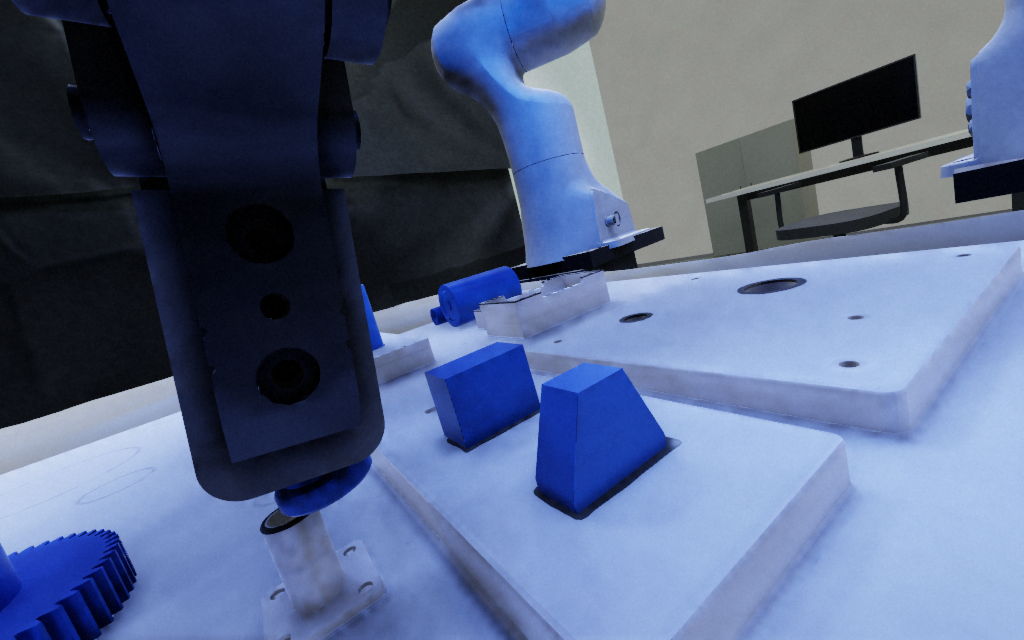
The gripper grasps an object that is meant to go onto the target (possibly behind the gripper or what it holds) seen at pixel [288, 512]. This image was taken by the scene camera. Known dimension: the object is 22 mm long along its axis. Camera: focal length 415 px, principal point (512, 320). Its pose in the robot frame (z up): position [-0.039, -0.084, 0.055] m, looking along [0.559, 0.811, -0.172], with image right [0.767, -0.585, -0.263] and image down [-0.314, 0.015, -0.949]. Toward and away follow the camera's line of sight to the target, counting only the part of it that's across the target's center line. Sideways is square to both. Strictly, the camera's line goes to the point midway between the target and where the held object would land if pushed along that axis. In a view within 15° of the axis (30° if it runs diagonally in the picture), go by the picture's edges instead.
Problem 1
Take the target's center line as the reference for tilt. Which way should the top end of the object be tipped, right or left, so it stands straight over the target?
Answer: It should be tipped right.

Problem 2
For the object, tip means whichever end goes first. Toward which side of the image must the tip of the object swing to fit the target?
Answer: Left

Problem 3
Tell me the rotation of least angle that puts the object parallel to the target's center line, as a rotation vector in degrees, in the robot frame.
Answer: [0, 5, 0]

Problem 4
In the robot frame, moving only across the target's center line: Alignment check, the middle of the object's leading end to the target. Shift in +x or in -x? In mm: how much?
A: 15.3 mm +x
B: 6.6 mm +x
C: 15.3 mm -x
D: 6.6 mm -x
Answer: D

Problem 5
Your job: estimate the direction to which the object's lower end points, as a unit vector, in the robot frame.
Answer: [0.08, 0.00, -1.00]

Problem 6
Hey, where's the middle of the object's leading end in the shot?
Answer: (329, 485)

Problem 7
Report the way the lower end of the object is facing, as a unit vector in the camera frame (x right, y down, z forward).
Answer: [0.32, 0.92, 0.21]

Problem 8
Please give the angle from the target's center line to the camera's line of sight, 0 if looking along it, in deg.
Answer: 67°

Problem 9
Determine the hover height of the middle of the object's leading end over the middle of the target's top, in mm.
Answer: 2.0 mm

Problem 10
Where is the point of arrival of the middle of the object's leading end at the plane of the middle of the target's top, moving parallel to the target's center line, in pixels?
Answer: (333, 496)

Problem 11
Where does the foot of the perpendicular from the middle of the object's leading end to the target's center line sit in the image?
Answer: (283, 501)

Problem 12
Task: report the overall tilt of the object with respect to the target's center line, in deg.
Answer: 5°
